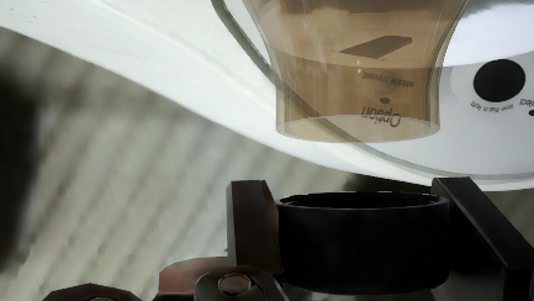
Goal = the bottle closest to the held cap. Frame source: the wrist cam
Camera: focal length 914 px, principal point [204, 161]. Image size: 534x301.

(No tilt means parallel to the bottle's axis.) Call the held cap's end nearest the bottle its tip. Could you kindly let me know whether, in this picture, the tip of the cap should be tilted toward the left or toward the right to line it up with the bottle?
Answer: The tip should be tilted toward the right.
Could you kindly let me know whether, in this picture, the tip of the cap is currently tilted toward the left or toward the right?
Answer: The tip is tilted toward the left.
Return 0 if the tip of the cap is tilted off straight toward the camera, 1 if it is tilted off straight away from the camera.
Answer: 0
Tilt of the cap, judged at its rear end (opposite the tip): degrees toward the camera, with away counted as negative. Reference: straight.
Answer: -12°
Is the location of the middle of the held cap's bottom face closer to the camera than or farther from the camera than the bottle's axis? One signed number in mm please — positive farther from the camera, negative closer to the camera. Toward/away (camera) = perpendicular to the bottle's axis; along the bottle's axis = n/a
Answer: 11
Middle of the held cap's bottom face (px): [359, 199]
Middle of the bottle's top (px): [356, 130]
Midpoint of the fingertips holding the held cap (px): [346, 220]
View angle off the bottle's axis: 80°
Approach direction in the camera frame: [0.03, -0.99, 0.14]
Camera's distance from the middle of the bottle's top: 15.0 cm
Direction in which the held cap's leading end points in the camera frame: [-0.03, -1.00, -0.06]
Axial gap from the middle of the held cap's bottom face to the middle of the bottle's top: 10 mm
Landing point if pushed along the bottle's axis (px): [359, 142]
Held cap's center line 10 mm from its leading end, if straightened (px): [358, 257]
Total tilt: 12°
